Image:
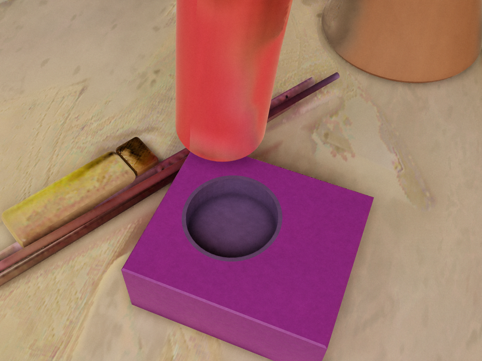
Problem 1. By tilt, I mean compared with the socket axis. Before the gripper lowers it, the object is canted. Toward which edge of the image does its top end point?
Right
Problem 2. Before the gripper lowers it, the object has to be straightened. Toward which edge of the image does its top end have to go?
Left
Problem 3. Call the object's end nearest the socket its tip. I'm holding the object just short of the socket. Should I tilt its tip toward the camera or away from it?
Toward the camera.
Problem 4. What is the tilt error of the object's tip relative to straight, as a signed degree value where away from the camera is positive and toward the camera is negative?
+1.8°
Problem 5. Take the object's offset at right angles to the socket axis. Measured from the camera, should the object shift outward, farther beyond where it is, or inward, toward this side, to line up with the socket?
Inward
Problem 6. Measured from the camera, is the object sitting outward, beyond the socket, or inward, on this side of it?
Outward
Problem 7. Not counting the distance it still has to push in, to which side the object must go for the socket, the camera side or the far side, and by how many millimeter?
To the camera side, 28.2 mm.
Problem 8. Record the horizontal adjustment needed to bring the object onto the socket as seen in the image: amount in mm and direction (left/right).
5.2 mm right
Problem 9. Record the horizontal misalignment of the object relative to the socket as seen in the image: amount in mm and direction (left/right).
5.2 mm left
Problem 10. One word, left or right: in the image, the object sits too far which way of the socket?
left
